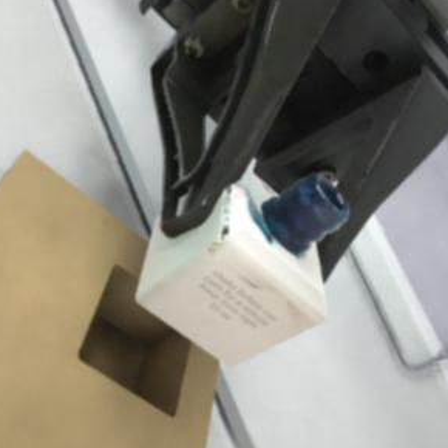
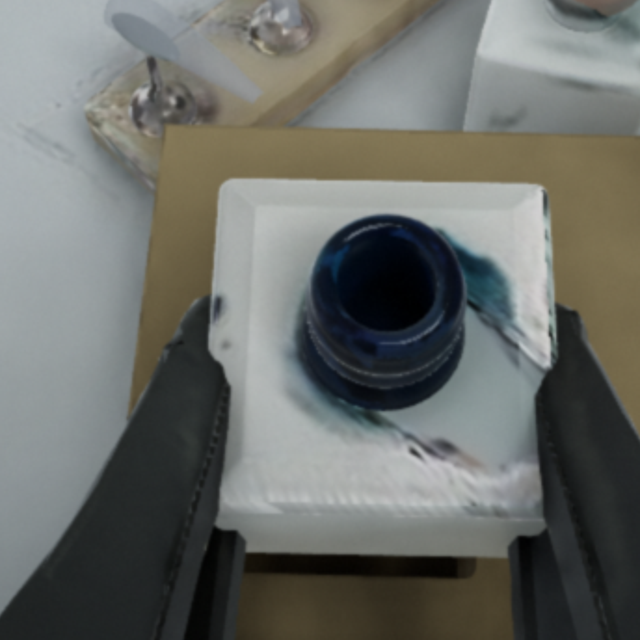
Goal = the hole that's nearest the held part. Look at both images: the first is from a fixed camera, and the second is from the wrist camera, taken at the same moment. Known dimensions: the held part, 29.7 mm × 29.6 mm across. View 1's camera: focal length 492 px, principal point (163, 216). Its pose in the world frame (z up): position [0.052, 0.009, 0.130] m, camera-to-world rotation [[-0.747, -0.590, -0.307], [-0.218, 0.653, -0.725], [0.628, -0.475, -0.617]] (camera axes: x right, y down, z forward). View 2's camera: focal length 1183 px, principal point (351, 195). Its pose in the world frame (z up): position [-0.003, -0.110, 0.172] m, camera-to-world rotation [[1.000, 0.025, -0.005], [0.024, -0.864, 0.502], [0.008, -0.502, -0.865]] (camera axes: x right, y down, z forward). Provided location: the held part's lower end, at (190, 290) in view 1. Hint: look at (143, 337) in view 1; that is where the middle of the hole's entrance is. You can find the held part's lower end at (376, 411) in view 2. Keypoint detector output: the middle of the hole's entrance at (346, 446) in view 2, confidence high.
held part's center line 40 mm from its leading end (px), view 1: (327, 197)
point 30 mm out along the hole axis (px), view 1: (222, 294)
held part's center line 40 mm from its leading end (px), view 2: (386, 285)
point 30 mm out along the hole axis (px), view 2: (347, 351)
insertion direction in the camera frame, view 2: [-0.01, 0.50, 0.86]
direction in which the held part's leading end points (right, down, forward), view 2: [0.00, 0.40, 0.91]
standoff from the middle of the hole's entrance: 22 mm
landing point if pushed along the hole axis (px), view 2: (371, 472)
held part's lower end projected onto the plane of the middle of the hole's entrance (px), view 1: (137, 321)
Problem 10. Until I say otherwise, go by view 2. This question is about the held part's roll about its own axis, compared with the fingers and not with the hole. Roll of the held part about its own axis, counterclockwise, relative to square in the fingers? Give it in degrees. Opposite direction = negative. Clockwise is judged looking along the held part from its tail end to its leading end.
0
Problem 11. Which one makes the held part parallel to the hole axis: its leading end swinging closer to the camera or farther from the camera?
closer
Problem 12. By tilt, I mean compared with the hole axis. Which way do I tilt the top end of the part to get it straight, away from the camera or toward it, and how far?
Away from the camera, 6 degrees
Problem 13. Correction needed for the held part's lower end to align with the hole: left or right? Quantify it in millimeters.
left, 3 mm
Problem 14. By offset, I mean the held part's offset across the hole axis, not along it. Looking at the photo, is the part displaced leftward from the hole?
No
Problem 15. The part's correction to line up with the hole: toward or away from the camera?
Away
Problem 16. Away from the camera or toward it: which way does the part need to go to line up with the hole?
away
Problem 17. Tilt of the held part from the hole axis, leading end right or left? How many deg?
0°
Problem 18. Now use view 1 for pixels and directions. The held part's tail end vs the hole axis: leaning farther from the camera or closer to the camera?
farther
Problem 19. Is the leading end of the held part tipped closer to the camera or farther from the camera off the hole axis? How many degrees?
closer, 5°
